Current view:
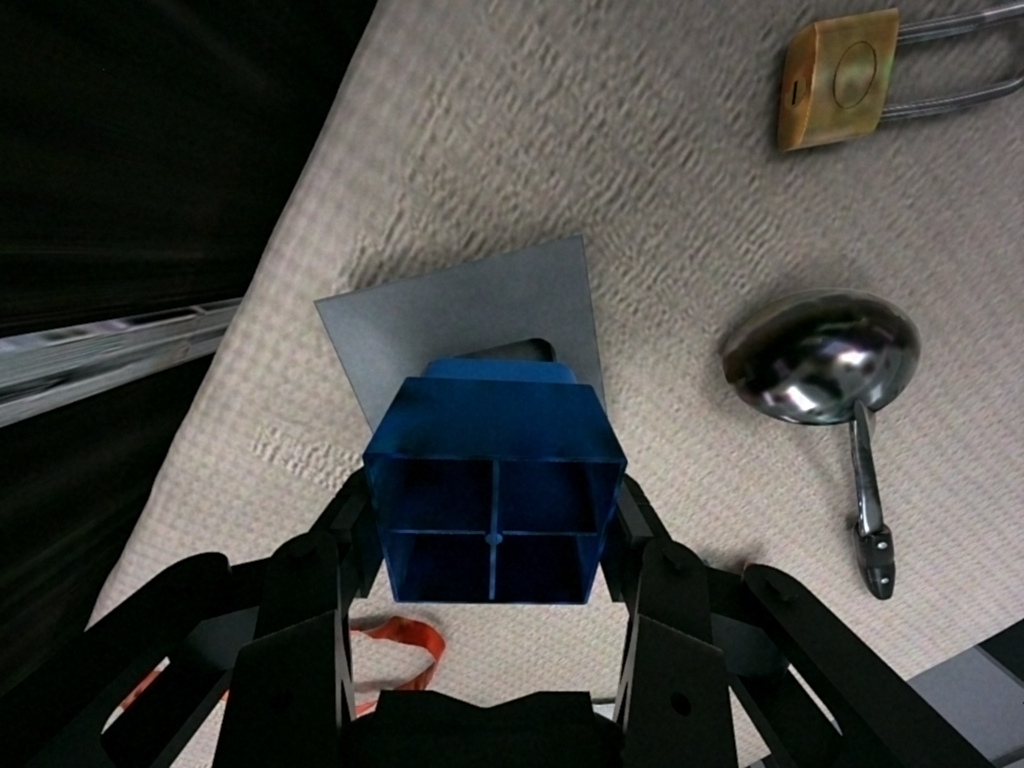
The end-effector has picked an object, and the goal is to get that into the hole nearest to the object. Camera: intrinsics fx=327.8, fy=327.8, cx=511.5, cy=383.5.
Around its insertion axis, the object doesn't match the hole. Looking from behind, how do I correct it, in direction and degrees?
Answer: Counter-clockwise by 16°
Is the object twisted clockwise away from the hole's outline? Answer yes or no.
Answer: Yes
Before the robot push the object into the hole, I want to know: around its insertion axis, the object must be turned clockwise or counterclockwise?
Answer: Counterclockwise
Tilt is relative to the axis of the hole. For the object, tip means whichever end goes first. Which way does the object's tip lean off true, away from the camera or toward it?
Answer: Toward
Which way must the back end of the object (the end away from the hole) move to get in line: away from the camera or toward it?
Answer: Toward it
